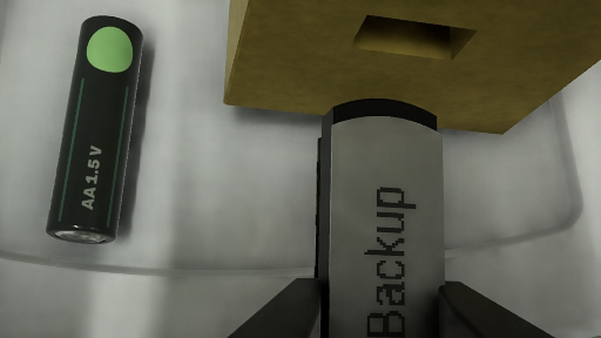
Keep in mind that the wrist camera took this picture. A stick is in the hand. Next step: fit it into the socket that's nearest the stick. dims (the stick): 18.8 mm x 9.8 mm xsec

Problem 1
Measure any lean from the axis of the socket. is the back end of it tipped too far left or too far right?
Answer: left

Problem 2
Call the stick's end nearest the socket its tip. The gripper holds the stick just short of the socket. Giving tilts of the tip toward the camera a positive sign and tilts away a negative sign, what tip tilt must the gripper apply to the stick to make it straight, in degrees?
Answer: -8°

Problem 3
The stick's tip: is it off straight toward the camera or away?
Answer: Toward, by 8°.

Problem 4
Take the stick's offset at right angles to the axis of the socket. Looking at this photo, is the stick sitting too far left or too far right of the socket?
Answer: It's sitting too far left.

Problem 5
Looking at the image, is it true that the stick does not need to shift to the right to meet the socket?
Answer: No
